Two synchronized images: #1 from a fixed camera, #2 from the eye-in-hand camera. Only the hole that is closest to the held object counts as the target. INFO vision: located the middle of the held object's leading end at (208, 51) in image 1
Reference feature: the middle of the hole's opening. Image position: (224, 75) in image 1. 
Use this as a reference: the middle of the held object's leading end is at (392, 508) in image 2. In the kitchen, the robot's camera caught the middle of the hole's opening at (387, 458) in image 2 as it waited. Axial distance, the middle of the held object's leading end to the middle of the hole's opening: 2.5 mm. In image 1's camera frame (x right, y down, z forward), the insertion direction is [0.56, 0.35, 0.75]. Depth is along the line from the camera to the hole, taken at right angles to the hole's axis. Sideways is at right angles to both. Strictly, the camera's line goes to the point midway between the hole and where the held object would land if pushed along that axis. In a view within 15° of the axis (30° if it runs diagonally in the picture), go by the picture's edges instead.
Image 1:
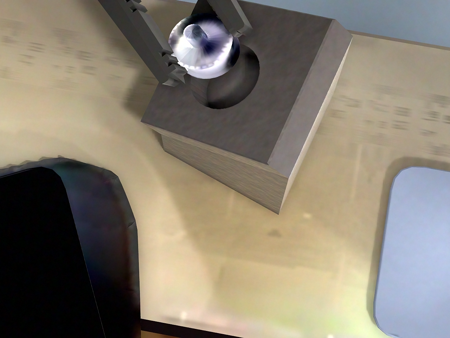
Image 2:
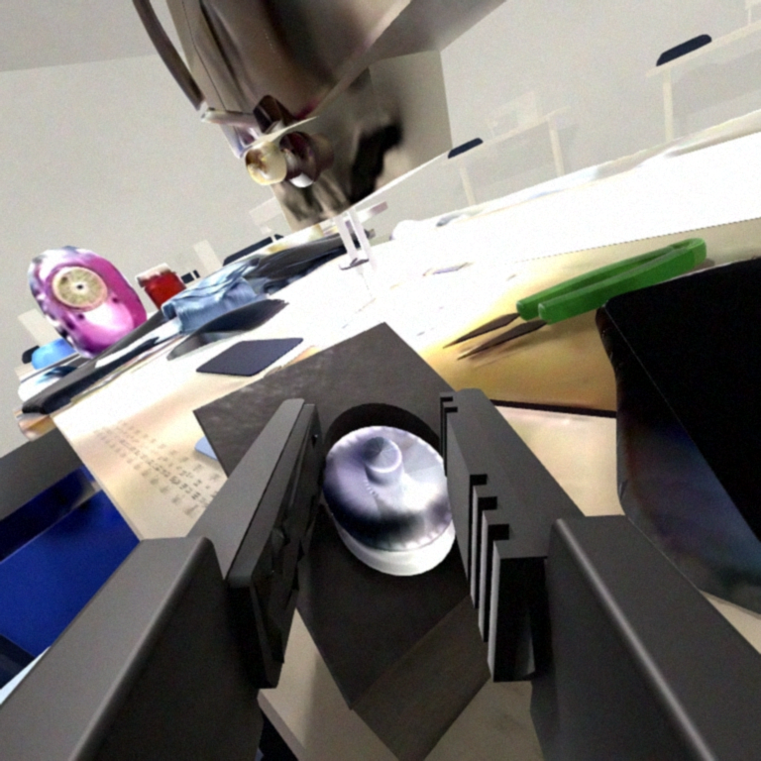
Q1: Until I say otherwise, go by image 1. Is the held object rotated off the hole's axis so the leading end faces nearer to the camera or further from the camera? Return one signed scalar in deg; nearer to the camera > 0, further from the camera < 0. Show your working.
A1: If it were straight, the held object would be seen about 46° from end-on
It's seen about 36° from end-on
Its back end leans 46 - 36 = 10° nearer to the camera, so its leading end points further from the camera
=> -10

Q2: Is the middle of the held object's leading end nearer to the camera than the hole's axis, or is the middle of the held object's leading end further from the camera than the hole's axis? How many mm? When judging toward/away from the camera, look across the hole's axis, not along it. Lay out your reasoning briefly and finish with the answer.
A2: Image 1: leading end at (208, 51), hole at (224, 75)
Image 2: leading end at (392, 508), hole at (387, 458)
Let g be the gap along the axis, d the offset away from image 1's camera, and s the offset downward in image 1
s ≈ -3.5 mm
In image 1 it looks 9.5 mm out along the axis: 0.69 g + 0.72 d + 0.01 s = 9.5
In image 2 it looks -8.7 mm out along the axis: 0.45 g - 0.77 d + 0.45 s = -8.7
Solving: g = 2.6 mm, d = 10.8 mm
=> Further, 10.8 mm

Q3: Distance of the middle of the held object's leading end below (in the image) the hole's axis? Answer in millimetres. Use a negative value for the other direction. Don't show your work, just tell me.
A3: -3.5
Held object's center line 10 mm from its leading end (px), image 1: (196, 38)
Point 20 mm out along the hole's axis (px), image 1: (190, 50)
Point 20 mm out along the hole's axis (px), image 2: (397, 404)
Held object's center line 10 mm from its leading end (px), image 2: (389, 480)
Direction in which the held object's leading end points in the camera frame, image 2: [0.07, 0.71, 0.71]
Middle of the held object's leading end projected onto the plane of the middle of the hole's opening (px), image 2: (390, 513)
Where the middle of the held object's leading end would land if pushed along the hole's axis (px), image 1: (212, 54)

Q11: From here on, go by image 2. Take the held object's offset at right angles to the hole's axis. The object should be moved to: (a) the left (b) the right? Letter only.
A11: a

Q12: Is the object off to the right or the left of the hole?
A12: It's off to the right.
